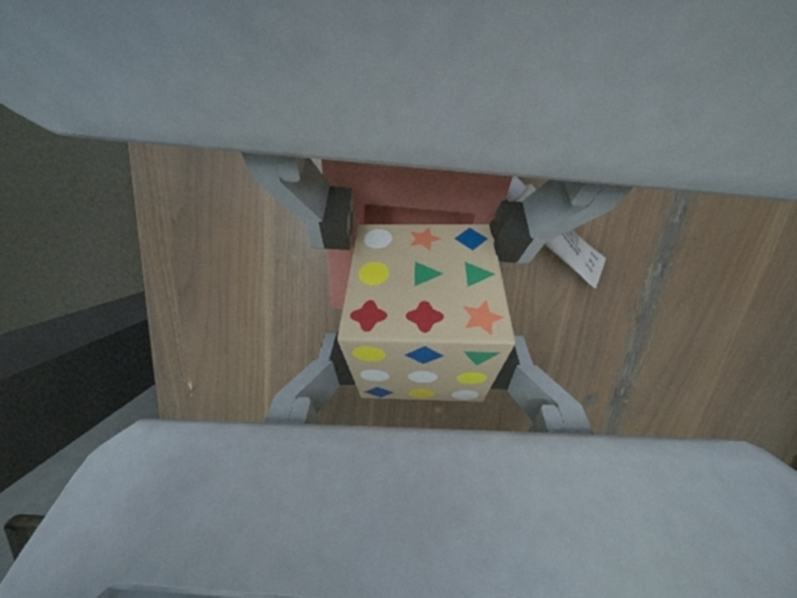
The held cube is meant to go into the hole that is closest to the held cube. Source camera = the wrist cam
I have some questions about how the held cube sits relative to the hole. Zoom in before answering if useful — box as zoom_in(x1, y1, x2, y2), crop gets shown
zoom_in(320, 170, 660, 510)
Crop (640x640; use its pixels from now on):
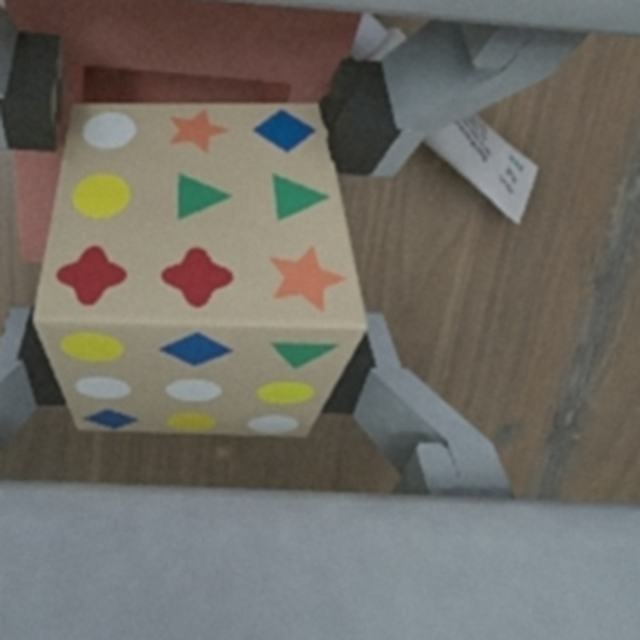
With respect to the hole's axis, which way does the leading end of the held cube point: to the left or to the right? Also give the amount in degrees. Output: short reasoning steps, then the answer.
Leading end at (192, 186)
50 mm back along its center line: (193, 361)
If it were straight, that would be at (208, 333)
The difference has a component of 17.6 px to the left
At about 4.89 px/mm, that's 17.6 / 4.89 = 3.6 mm
Its back end leans asin(3.6 / 50) = 4° that way, so its leading end points to the right
Answer: Right, 4°
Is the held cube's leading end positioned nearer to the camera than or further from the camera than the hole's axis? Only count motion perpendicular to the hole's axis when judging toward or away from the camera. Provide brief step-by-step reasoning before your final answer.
Leading end at (192, 186), hole at (172, 165)
Gap along the axis ≈ 20.2 mm
Pushed straight in, it lands at (188, 145)
Its miss has a component of 18.7 px nearer to the camera
Scale that way ≈ 2.89 px/mm
Offset = 18.7 / 2.89 = 6.5 mm
Answer: Nearer
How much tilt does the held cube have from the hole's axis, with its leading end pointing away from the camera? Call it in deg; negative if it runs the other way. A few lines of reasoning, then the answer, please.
If it were straight, the held cube would be seen about 36° from end-on
It's seen about 48° from end-on
Its back end leans 48 - 36 = 12° further from the camera, so its leading end points nearer to the camera
Answer: -12
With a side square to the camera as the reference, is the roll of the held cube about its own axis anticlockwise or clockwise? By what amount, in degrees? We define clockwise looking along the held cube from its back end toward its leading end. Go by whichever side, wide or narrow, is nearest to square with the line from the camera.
Clockwise, 1°
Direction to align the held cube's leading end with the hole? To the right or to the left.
Left
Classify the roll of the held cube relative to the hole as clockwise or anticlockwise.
Anticlockwise
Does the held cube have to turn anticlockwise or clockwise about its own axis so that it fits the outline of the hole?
Clockwise
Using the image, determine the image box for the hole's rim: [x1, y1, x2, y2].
[73, 64, 293, 245]
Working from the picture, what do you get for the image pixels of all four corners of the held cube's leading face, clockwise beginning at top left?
(71, 101), (323, 101), (284, 249), (98, 247)
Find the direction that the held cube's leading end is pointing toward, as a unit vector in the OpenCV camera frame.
[0.05, -0.80, 0.59]
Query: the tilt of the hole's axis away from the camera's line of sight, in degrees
34°
